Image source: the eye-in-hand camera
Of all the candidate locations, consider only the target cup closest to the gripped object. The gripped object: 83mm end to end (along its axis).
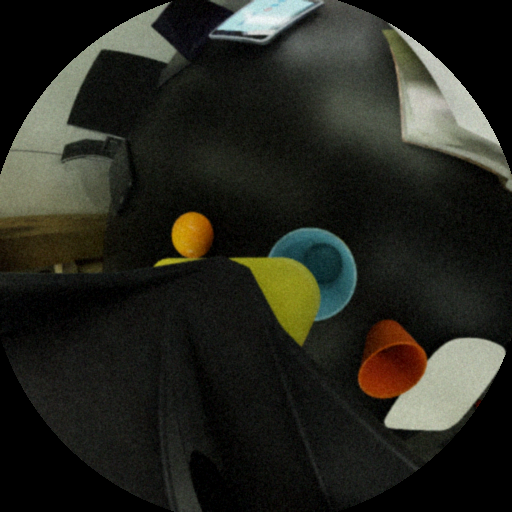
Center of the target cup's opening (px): (308, 276)
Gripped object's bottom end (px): (285, 294)
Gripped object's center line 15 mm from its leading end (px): (274, 301)
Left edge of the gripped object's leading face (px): (255, 288)
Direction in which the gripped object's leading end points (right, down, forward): [0.60, -0.14, 0.79]
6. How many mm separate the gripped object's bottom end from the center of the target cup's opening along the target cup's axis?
Unclear at this size: about 9 to 25 mm. A closer look would help.
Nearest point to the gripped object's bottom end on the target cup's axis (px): (301, 282)
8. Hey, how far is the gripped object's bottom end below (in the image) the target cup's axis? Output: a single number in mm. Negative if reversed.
+9.9
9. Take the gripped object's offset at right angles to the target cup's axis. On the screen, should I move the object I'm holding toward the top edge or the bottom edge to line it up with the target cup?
top
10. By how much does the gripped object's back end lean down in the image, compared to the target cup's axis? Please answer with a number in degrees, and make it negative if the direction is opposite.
+3
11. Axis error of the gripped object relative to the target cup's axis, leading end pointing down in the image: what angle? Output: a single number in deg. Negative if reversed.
-3
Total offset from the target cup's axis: 15.5 mm
